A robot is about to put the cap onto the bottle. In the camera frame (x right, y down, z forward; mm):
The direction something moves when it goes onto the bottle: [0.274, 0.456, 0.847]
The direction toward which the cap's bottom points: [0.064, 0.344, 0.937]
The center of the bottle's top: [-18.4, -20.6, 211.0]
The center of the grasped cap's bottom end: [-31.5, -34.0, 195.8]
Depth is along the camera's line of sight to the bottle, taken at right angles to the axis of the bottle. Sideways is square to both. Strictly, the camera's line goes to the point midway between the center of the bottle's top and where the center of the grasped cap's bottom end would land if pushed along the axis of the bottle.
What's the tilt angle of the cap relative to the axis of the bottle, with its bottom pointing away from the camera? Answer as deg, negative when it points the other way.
13
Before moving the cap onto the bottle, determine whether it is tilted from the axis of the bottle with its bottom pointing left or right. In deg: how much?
left, 6 degrees
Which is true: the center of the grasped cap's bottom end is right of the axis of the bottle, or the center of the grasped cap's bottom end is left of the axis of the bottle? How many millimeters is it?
left, 4.0 mm
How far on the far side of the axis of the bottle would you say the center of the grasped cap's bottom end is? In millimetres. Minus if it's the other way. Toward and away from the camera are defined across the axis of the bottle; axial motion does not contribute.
7.6
